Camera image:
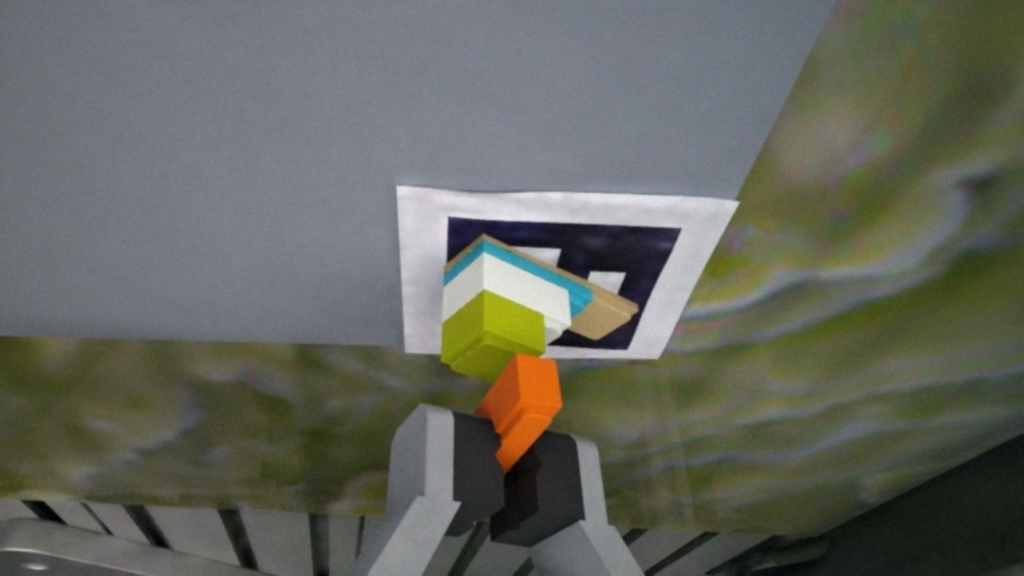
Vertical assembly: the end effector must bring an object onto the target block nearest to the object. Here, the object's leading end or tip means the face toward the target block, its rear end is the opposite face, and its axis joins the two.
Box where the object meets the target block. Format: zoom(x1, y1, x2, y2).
zoom(360, 260, 590, 490)
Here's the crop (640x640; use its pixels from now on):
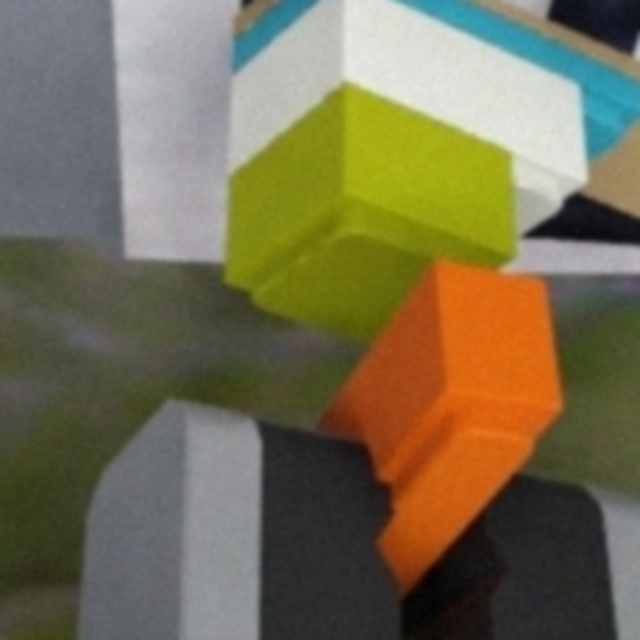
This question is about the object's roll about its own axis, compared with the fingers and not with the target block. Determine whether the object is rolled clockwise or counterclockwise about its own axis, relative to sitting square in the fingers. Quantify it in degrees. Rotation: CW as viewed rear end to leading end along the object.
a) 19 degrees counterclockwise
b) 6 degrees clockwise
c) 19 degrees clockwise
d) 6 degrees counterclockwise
d
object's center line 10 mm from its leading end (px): (404, 526)
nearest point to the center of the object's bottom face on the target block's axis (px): (370, 417)
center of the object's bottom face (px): (394, 395)
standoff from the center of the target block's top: 10.0 mm
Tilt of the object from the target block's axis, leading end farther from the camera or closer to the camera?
farther
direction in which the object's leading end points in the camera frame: [-0.07, -0.75, 0.65]
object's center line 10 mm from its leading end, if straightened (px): (396, 532)
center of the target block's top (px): (369, 293)
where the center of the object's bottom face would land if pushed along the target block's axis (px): (392, 269)
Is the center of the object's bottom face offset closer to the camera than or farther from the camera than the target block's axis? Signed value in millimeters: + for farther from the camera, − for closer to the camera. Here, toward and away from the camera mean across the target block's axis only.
-3.4
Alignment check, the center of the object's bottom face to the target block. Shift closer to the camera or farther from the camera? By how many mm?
3.4 mm farther
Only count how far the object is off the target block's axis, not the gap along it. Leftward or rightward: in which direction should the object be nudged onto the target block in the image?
Leftward
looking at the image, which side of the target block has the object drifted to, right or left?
right
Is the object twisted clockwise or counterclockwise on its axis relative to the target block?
counterclockwise
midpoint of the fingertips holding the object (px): (374, 465)
